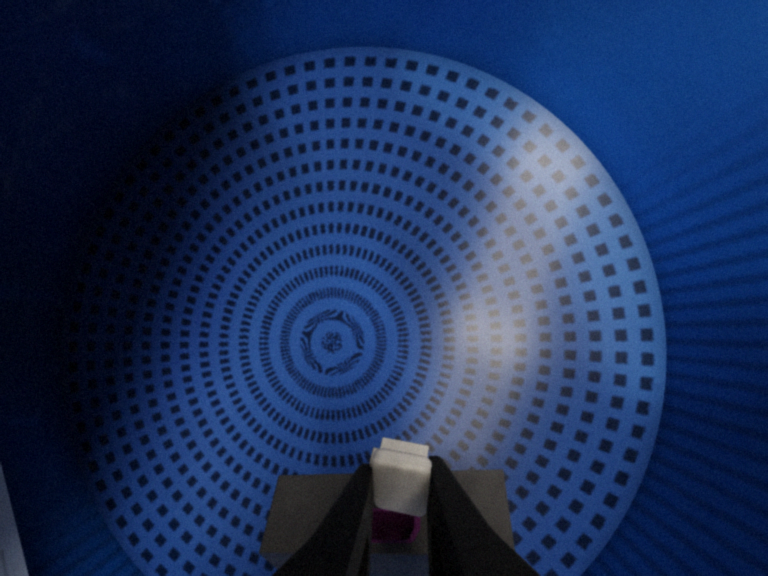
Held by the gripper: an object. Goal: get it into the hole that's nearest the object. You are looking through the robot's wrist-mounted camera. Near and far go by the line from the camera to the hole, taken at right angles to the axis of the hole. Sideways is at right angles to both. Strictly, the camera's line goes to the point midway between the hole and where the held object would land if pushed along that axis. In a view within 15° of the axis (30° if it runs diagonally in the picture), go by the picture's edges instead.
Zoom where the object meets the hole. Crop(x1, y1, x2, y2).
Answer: crop(310, 346, 540, 576)
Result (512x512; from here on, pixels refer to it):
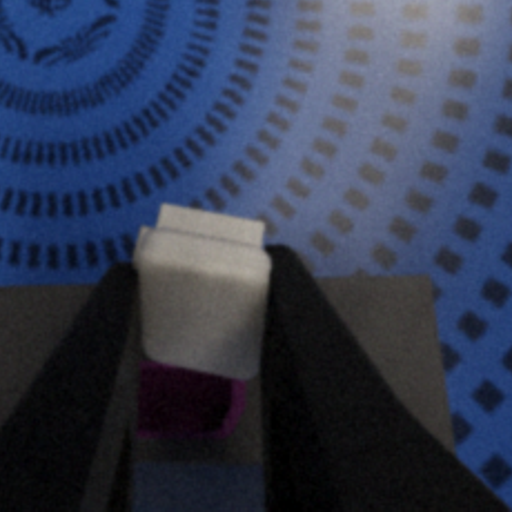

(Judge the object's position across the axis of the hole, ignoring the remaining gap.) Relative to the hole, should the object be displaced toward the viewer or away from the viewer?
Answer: Away from the viewer

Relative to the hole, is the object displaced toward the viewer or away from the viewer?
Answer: Toward the viewer

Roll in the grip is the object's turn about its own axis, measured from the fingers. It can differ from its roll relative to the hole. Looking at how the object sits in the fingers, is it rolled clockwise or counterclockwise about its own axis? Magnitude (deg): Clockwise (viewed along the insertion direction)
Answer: 9.9 degrees clockwise

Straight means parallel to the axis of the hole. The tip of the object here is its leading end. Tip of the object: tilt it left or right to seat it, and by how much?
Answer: Right by 10.7°

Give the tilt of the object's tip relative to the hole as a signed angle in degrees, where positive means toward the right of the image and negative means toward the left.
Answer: -10.7°

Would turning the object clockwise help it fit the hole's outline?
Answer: No.

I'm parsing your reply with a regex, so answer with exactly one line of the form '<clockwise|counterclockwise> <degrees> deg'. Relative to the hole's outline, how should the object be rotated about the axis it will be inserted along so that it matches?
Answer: counterclockwise 7.9 deg
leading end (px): [203, 345]
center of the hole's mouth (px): [170, 398]
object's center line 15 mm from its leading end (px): [205, 281]
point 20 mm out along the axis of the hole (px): [138, 336]
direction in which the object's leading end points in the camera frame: [0.01, 0.78, 0.63]
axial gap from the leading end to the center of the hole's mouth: 23.3 mm
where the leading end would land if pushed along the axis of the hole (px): [234, 418]
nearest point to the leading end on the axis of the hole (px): [132, 324]
